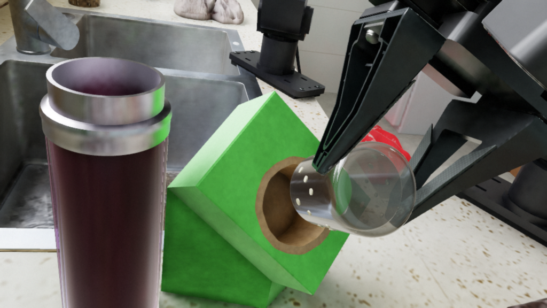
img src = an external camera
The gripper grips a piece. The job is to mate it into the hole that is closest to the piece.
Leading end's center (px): (321, 189)
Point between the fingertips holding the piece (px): (359, 195)
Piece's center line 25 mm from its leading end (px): (341, 189)
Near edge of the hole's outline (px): (262, 205)
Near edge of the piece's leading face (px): (289, 188)
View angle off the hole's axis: 34°
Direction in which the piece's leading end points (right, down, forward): [-0.32, 0.08, 0.94]
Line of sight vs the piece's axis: 25°
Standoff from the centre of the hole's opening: 10.5 mm
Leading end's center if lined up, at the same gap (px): (308, 205)
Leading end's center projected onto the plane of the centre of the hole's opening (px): (311, 189)
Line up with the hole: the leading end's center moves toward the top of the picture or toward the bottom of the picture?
Down
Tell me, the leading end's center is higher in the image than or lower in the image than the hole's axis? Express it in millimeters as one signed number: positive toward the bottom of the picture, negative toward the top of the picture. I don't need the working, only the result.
-9.7
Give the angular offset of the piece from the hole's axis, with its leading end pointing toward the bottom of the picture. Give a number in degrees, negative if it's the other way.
-1
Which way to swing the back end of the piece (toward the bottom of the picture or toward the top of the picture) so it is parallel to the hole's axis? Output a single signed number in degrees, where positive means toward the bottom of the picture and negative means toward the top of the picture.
-1
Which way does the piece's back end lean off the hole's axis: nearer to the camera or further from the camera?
Nearer
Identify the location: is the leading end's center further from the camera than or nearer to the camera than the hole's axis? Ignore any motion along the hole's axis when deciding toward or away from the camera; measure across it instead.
Further
